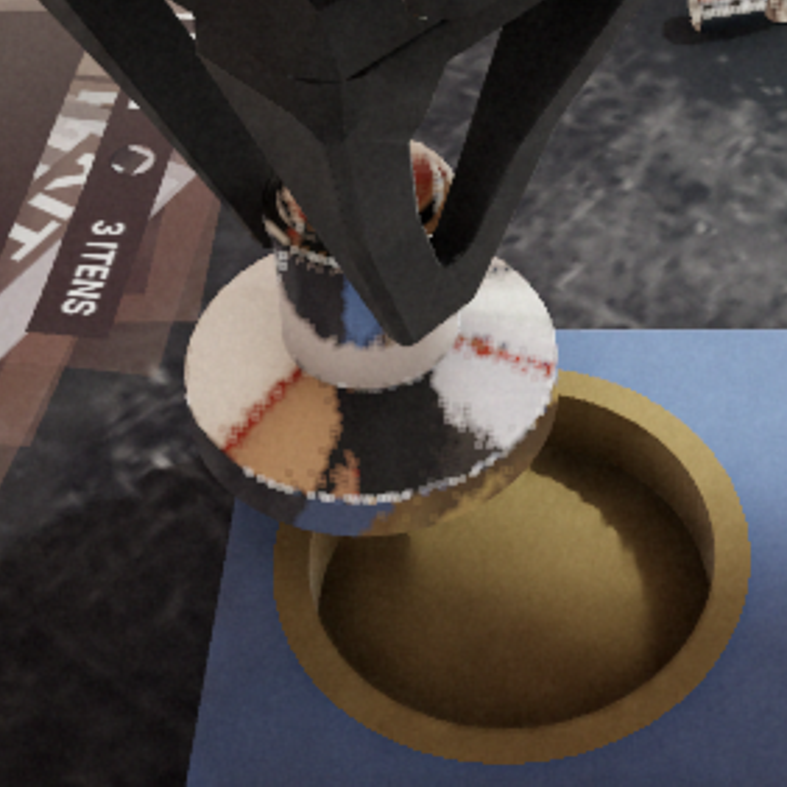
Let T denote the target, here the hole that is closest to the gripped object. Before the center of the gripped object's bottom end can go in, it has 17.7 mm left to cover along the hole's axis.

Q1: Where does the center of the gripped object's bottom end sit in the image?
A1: (375, 388)
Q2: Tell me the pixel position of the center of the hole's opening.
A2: (512, 545)
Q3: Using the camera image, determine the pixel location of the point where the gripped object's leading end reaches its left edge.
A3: (188, 402)
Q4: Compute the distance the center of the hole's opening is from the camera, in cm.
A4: 28.1 cm
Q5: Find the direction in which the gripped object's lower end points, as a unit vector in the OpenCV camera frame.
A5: [-0.04, 0.75, 0.66]
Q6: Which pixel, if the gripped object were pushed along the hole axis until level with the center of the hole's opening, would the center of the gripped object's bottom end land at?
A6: (384, 460)
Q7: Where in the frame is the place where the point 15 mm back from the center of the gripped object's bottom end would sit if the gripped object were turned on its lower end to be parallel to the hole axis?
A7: (367, 322)
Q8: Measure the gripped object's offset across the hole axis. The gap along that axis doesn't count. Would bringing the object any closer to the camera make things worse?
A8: No
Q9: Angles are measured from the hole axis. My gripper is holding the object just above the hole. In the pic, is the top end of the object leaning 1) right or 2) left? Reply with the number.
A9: 1
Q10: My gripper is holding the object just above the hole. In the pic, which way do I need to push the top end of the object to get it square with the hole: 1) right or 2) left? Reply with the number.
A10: 2
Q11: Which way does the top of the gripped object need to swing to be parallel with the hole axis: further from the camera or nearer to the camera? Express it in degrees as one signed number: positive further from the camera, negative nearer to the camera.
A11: -1
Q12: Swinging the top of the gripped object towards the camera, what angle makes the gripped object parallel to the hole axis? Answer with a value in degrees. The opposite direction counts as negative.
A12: +1
